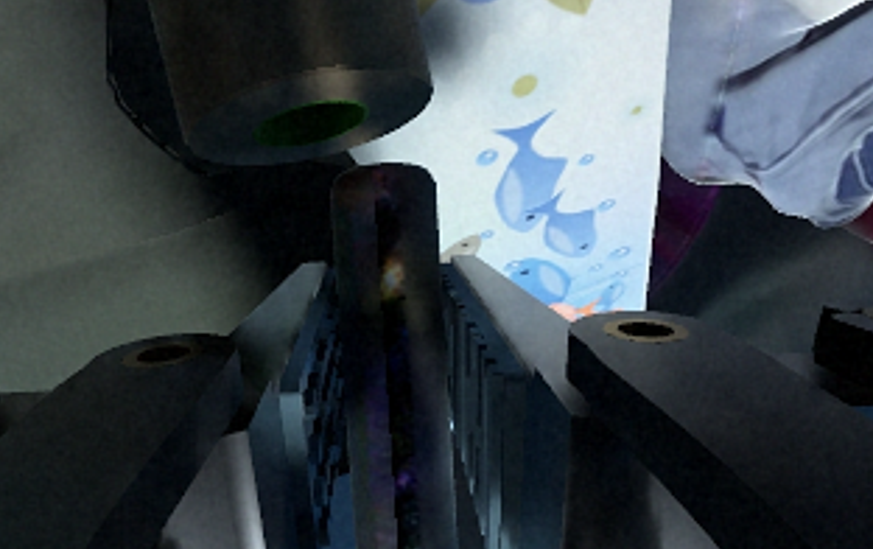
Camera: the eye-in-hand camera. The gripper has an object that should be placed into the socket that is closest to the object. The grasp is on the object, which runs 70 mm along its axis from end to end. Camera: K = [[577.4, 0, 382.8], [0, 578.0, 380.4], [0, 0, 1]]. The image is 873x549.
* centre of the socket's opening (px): (312, 125)
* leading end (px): (382, 178)
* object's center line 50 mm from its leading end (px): (397, 471)

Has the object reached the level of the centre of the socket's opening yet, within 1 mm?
no
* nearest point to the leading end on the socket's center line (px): (328, 196)
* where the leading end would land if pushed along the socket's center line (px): (366, 103)
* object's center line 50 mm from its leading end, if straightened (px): (443, 460)

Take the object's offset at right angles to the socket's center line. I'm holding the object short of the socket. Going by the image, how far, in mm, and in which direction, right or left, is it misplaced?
9.8 mm, right

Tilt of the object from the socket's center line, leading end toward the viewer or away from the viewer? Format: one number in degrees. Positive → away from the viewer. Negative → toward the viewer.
+4

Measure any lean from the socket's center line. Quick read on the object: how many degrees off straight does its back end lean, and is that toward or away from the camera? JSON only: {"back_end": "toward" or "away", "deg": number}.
{"back_end": "toward", "deg": 4}

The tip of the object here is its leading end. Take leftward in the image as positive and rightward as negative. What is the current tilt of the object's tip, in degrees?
-10°

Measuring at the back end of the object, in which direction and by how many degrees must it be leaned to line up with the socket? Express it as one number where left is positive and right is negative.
-10°
